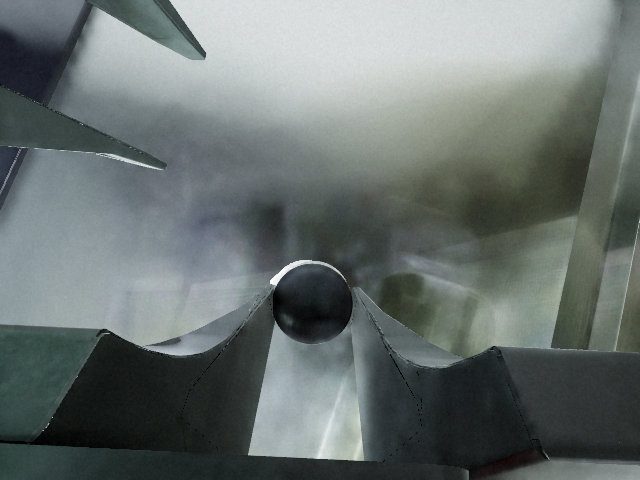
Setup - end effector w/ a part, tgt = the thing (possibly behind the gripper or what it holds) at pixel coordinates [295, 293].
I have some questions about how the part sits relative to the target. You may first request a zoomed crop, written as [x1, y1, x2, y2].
[230, 230, 380, 380]
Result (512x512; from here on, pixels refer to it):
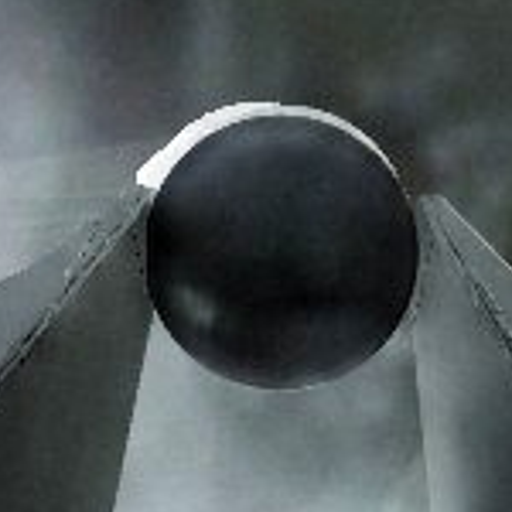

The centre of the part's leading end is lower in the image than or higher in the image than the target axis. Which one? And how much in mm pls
Lower, 2.0 mm

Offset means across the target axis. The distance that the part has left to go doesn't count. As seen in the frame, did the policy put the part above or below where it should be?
Below

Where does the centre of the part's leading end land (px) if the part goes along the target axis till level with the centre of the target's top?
(290, 229)

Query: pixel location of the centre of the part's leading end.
(284, 230)

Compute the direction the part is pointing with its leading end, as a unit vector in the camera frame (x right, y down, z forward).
[0.01, 0.02, 1.00]

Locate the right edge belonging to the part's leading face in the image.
(409, 227)

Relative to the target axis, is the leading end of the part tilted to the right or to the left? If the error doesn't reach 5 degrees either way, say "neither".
Left

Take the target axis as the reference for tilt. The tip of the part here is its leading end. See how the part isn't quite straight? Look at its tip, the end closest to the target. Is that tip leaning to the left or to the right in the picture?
Left

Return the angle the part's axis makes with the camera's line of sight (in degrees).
10 degrees

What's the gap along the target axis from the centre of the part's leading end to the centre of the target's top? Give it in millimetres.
Can't tell exactly from nearly end-on: probably 0 to 11 mm. A look from the side would help.

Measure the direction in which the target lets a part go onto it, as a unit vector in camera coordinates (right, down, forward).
[0.14, 0.17, 0.98]

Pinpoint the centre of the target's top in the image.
(224, 216)

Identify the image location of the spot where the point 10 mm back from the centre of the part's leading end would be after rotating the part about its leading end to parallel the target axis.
(273, 231)

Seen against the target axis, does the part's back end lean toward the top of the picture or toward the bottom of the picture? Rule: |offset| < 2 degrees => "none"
Down

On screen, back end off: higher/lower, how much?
Lower, 9°
